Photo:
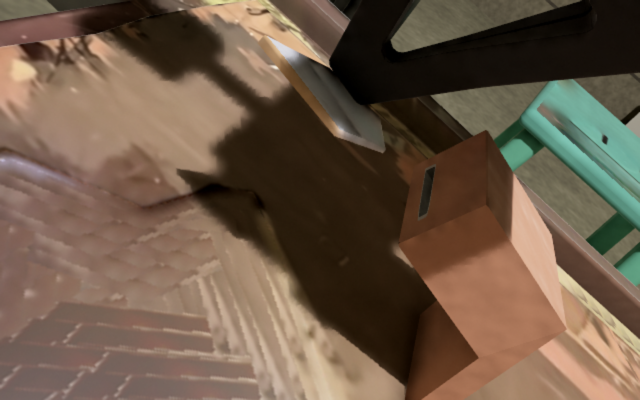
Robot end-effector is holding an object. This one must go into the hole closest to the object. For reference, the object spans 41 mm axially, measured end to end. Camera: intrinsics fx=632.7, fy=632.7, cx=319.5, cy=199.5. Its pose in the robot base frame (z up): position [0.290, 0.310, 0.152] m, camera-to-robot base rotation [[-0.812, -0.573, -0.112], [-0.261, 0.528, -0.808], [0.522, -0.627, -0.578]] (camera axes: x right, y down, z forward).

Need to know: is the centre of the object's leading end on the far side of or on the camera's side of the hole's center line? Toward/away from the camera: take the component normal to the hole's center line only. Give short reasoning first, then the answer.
Leading end at (384, 144), hole at (427, 190)
Gap along the axis ≈ 18.5 mm
Pushed straight in, it lands at (422, 199)
Its miss has a component of 4.5 px towards the camera
Scale that way ≈ 1.47 px/mm
Offset = 4.5 / 1.47 = 3.1 mm
=> Camera's side
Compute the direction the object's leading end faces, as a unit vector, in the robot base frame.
[-0.97, -0.16, -0.16]
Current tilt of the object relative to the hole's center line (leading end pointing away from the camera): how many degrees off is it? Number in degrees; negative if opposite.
4
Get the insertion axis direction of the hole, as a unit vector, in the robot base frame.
[-0.93, 0.00, -0.36]
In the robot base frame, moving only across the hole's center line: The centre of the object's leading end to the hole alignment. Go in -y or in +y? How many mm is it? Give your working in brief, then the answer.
Move right ≈ 2.4 mm, along [-0.33, -0.39, 0.86]
Move away from the camera ≈ 3.1 mm, along [0.14, -0.92, -0.37]
y: 2.4 × -0.39 + 3.1 × -0.92 = -3.8 mm
=> -y, 3.8 mm
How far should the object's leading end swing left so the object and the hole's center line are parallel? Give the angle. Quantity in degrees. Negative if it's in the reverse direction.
14
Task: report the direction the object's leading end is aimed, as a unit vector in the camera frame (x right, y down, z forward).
[0.75, 0.57, 0.33]
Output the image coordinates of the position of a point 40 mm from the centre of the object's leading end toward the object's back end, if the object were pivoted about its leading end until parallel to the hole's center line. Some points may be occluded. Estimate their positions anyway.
(294, 12)
